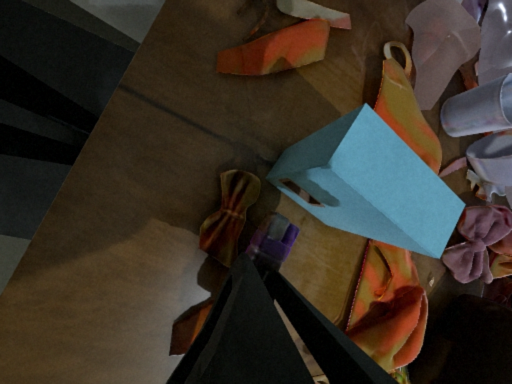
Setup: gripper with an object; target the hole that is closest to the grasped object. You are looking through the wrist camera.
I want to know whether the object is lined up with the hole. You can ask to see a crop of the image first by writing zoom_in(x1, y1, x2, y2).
zoom_in(190, 150, 350, 310)
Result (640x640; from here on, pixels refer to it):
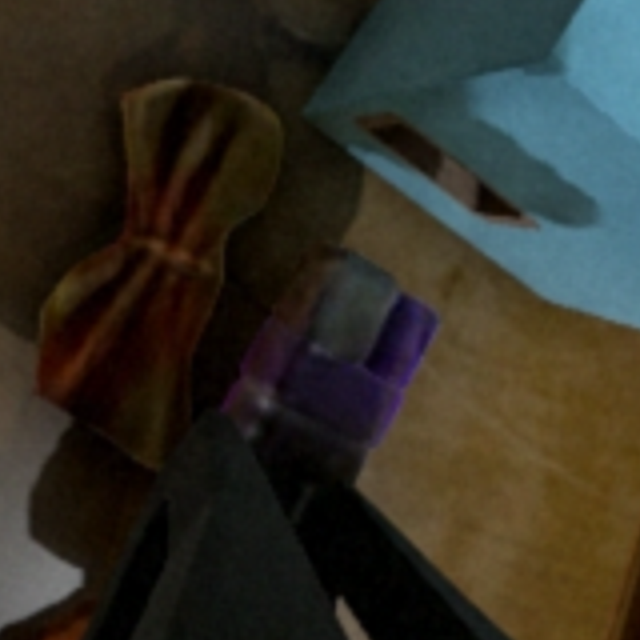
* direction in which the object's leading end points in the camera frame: [0.49, -0.86, 0.14]
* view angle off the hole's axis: 75°

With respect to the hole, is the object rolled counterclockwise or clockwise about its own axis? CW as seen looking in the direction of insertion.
clockwise

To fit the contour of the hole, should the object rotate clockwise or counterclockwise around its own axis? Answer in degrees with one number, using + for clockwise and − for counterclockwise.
-12

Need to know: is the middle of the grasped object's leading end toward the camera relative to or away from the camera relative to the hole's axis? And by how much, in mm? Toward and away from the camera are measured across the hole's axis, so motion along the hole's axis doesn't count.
Can't tell exactly from this view: somewhere between 1.0 mm away and 11.0 mm away. A closer look or another angle would help.
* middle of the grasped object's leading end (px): (379, 270)
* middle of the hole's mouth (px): (443, 172)

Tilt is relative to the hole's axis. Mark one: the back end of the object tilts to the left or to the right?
right

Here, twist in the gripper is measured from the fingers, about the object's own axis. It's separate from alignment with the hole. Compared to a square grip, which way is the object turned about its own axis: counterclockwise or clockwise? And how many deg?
11° clockwise
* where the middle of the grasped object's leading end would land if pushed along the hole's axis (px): (439, 177)
